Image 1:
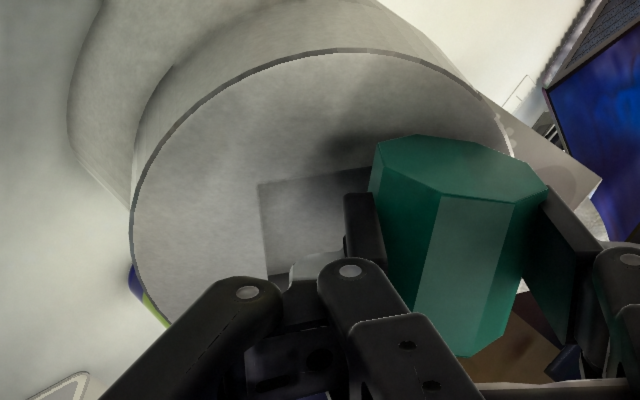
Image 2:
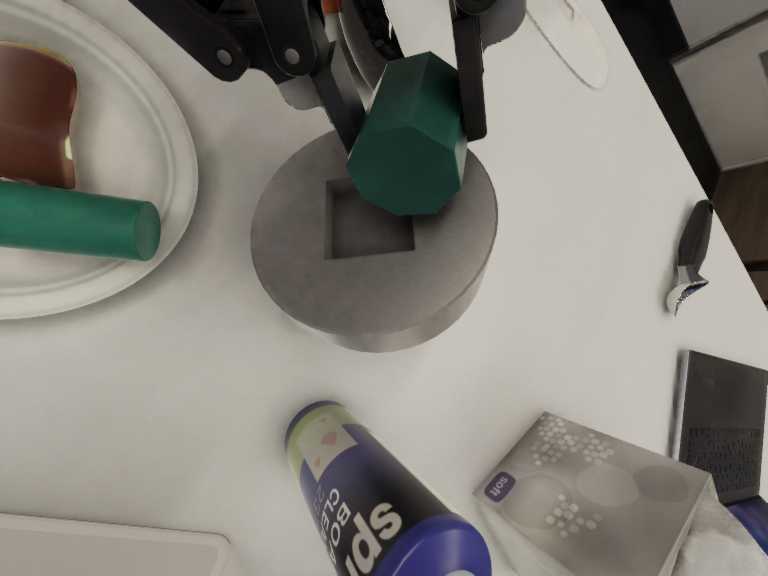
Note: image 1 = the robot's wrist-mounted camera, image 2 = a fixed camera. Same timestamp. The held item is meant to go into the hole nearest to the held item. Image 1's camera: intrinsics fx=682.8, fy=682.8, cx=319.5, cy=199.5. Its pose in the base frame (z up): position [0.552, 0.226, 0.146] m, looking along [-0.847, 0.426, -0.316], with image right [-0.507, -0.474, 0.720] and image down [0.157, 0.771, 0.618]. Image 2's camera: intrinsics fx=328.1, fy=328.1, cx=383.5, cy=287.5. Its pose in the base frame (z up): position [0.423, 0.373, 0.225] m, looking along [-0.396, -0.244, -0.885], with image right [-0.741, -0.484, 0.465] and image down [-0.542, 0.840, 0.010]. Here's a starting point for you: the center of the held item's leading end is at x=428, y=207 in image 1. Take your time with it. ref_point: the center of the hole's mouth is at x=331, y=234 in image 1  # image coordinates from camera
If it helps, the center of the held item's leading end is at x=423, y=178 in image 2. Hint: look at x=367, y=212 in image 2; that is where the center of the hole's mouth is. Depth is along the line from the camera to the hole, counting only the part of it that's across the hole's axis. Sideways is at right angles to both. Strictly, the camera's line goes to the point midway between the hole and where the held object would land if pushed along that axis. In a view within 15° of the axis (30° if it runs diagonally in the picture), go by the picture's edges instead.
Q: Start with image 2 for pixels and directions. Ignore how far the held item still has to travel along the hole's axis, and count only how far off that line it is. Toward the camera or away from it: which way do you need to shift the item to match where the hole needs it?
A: Toward
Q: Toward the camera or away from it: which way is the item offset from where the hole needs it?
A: Away
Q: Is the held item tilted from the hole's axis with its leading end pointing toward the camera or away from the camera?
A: Toward
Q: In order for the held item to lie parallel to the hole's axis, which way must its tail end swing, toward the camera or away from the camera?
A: Toward
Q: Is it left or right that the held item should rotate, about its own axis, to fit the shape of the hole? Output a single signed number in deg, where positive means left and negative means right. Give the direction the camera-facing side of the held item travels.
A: -12.5
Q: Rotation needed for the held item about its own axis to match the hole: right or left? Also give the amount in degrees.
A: Right, 12.5°
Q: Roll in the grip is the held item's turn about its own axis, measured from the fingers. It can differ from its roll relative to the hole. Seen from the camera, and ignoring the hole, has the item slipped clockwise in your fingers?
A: Yes
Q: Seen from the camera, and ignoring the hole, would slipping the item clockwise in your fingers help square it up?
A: No
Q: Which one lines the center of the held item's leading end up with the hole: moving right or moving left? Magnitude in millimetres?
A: Left, 26.6 mm
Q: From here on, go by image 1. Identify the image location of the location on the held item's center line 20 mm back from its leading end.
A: x=441, y=242
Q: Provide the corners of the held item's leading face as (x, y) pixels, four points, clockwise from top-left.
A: x=409, y=132, x=480, y=142, x=445, y=275, x=380, y=267
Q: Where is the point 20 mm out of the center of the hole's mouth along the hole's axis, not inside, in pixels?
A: x=347, y=281
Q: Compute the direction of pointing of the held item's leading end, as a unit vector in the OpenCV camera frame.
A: [-0.02, -0.42, 0.91]
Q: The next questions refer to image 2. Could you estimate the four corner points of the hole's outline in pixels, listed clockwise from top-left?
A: x=325, y=180, x=408, y=168, x=415, y=250, x=323, y=260
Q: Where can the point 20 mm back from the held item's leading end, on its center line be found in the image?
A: x=411, y=137
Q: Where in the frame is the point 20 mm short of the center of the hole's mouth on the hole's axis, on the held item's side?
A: x=356, y=183
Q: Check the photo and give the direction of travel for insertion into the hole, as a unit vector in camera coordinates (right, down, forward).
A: [0.16, 0.36, 0.92]
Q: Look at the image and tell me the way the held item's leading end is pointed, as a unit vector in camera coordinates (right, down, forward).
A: [0.32, 0.50, 0.80]
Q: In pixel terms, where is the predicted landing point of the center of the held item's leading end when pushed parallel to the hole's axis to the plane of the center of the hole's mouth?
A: x=424, y=188
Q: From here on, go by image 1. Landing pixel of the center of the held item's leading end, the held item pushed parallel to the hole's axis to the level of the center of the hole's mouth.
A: x=421, y=194
